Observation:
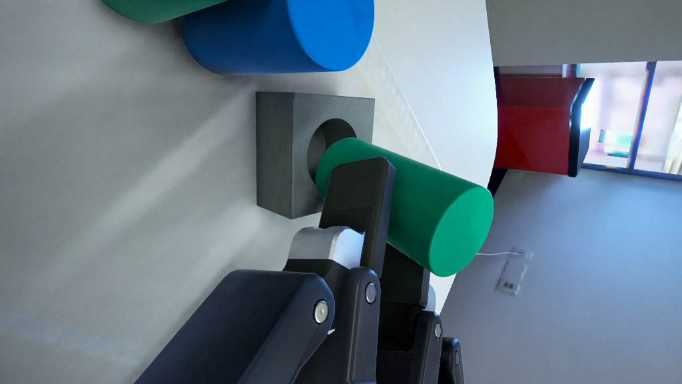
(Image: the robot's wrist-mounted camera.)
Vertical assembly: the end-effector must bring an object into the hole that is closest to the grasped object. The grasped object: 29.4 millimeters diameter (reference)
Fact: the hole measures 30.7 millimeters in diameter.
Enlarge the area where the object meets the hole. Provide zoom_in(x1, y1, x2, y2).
zoom_in(210, 30, 530, 350)
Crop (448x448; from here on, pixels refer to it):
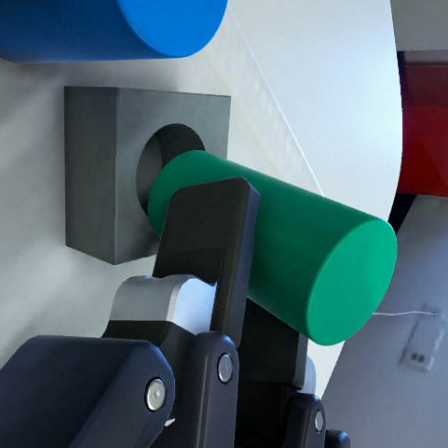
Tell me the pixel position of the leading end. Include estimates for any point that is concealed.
(188, 198)
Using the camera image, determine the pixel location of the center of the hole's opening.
(174, 175)
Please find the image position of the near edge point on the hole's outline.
(137, 166)
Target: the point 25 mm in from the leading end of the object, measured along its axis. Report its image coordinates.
(245, 227)
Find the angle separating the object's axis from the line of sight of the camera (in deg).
42 degrees
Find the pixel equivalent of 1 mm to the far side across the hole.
2.3
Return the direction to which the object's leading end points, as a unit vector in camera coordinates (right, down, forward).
[-0.58, -0.35, 0.73]
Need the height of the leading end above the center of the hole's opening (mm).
6.0 mm
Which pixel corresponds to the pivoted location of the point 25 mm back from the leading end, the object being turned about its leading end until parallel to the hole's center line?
(257, 213)
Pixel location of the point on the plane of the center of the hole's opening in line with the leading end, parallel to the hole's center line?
(174, 195)
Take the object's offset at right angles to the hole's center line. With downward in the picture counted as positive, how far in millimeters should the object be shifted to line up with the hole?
-5.9 mm
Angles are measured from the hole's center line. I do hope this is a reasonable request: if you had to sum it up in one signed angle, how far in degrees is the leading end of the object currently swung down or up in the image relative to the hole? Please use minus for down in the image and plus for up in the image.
+10°
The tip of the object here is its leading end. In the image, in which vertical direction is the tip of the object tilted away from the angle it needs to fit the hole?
Up
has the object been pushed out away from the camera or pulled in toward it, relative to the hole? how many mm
pushed out away from the camera, 1.8 mm
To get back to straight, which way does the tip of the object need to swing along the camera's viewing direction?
Toward the camera
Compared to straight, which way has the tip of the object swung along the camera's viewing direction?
Away from the camera
